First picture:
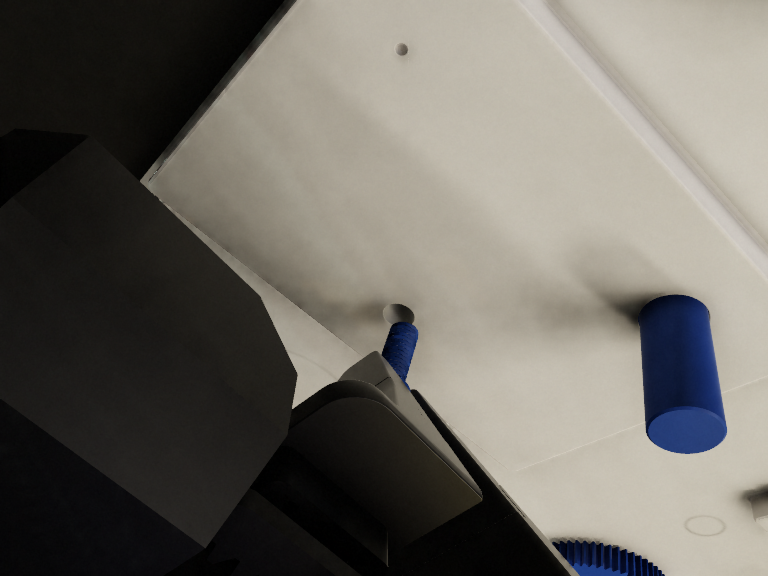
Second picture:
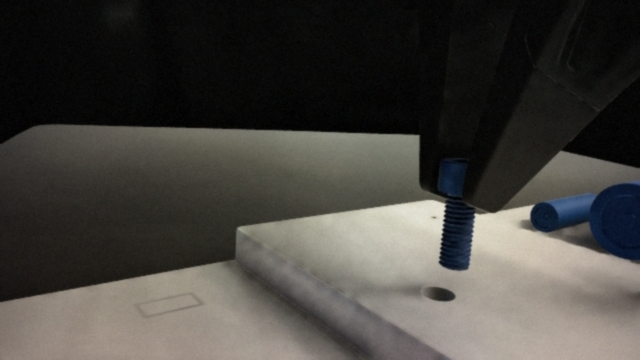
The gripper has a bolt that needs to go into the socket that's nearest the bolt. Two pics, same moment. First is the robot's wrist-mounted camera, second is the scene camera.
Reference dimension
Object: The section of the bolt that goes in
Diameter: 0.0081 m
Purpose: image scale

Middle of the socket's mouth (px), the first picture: (398, 315)
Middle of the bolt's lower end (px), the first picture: (404, 332)
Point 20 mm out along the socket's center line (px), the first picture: (382, 367)
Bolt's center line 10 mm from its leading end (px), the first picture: (396, 358)
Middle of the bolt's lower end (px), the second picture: (453, 265)
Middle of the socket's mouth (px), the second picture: (438, 293)
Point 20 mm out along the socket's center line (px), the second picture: (446, 222)
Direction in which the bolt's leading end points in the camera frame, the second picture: [-0.05, 0.98, 0.19]
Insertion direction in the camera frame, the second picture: [-0.07, 0.98, 0.21]
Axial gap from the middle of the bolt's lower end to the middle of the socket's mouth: 8 mm
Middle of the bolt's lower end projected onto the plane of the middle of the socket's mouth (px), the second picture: (450, 292)
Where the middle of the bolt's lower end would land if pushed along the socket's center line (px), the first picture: (410, 312)
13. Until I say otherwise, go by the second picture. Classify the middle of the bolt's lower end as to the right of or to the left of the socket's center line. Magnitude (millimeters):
3 mm right
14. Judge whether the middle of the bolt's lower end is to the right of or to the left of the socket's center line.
Right
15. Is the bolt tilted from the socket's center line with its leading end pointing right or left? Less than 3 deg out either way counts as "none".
none
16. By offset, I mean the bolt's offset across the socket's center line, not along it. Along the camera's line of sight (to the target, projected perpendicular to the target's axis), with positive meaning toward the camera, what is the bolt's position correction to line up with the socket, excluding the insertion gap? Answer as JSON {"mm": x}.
{"mm": 2}
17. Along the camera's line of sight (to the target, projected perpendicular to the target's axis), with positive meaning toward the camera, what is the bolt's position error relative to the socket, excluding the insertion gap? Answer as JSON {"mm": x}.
{"mm": -2}
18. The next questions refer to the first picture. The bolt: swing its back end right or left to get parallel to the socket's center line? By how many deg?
1 deg right
